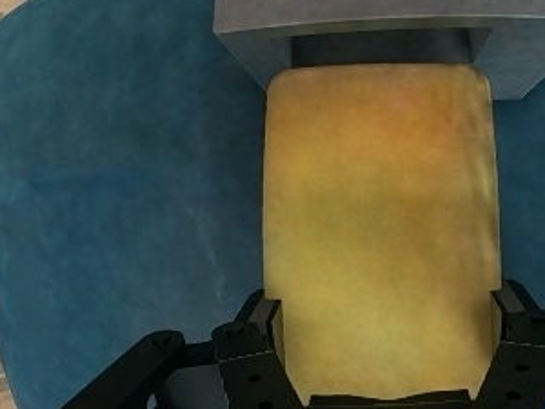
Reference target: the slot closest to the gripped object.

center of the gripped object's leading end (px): x=376, y=81
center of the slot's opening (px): x=381, y=50
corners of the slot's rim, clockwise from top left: x=268, y=38, x=493, y=27, x=473, y=63, x=289, y=72
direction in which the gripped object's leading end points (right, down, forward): [-0.04, -0.99, 0.15]
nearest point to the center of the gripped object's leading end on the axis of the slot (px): x=383, y=81
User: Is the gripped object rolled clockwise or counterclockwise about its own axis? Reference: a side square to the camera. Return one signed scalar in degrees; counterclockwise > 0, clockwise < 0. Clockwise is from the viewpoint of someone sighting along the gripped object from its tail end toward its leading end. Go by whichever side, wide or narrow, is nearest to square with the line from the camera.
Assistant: 0
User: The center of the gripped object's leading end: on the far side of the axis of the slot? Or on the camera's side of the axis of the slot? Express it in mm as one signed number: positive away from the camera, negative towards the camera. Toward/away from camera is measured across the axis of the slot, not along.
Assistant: 0.2
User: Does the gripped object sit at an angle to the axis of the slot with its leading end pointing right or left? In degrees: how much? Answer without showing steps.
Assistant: right, 1 deg
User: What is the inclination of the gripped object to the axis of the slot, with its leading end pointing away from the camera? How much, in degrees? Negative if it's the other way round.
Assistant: 5
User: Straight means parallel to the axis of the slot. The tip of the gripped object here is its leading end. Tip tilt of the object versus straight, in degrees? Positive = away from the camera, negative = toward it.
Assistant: +5°
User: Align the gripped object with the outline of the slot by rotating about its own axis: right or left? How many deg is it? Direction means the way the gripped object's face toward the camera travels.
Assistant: 0 deg
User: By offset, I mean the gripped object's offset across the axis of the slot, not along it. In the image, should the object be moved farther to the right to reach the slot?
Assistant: Yes
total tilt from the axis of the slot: 5 deg
